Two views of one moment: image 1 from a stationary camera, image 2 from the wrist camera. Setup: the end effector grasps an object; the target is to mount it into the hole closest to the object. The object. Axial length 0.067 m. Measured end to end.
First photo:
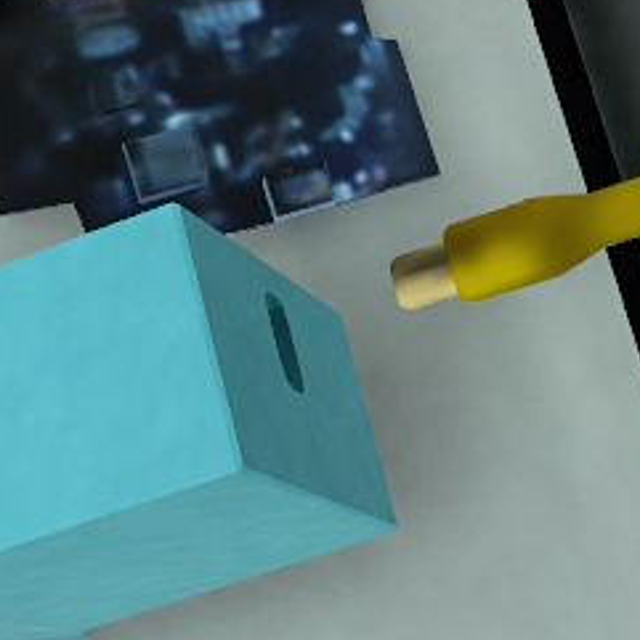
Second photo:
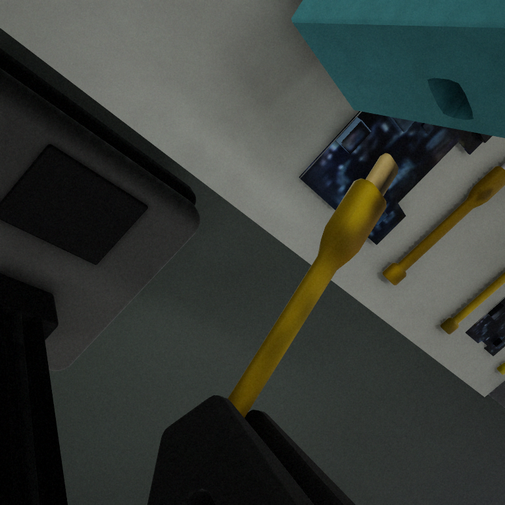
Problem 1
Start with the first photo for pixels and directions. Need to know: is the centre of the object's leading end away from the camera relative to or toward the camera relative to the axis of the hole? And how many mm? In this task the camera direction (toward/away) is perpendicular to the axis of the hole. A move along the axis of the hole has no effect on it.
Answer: away, 8 mm
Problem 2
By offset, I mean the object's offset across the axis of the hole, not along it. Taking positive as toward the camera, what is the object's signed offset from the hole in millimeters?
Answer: -8 mm
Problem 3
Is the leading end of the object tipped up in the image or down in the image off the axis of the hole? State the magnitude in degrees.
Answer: up, 1 degree
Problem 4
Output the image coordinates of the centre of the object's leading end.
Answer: (395, 285)
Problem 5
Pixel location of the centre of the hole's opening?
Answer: (284, 341)
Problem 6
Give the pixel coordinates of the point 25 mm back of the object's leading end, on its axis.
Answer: (604, 217)
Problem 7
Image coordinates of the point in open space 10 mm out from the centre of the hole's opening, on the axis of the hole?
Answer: (367, 313)
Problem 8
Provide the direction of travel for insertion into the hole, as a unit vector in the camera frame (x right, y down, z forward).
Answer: [-0.92, 0.32, 0.21]
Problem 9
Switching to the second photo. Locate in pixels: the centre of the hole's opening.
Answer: (450, 99)
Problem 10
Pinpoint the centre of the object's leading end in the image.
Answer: (391, 160)
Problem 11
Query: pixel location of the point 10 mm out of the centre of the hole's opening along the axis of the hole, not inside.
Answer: (422, 146)
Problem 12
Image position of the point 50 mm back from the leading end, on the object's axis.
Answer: (255, 378)
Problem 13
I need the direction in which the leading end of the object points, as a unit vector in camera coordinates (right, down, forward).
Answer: [0.54, -0.84, 0.06]
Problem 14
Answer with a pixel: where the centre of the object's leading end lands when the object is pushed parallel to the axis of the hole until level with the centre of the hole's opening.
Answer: (423, 108)
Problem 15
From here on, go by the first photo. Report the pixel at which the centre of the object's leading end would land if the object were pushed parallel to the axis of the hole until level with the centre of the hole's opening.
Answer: (296, 320)
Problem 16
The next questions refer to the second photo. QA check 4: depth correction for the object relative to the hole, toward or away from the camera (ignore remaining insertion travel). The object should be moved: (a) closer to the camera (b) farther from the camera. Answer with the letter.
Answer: a
